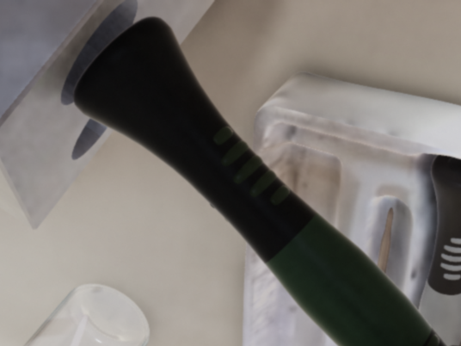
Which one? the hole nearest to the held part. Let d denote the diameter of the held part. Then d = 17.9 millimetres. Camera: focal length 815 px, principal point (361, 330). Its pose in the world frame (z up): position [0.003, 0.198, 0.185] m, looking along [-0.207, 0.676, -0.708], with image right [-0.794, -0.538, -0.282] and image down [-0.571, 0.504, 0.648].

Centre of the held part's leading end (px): (109, 53)
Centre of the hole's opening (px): (100, 52)
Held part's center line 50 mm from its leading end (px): (347, 295)
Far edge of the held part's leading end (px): (120, 61)
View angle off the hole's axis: 77.3°
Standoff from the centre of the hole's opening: 0.002 m
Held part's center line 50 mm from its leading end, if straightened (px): (381, 256)
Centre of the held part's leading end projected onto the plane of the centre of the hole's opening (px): (95, 42)

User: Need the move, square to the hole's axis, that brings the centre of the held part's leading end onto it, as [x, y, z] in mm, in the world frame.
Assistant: [0.0, 4.1, -3.9]

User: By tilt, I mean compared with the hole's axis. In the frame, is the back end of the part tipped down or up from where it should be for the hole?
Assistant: down

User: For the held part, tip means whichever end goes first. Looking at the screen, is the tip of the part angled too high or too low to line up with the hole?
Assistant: Too high

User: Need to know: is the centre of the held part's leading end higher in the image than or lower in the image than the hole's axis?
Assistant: Higher

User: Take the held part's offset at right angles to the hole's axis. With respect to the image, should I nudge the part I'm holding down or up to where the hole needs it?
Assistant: down

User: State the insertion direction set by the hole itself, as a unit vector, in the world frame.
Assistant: [1.00, 0.00, 0.00]

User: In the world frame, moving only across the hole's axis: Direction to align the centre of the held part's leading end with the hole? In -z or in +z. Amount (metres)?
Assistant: -z, 0.004 m

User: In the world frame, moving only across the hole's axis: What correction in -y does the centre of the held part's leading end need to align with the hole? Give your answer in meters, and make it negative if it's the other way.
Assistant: -0.004

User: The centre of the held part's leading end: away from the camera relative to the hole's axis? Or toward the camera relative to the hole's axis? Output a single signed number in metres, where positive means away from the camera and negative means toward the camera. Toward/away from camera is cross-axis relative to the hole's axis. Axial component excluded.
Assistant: -0.006

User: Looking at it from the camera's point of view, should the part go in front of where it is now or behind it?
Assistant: behind

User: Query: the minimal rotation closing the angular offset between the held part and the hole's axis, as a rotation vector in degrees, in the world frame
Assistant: [0, -6, 7]
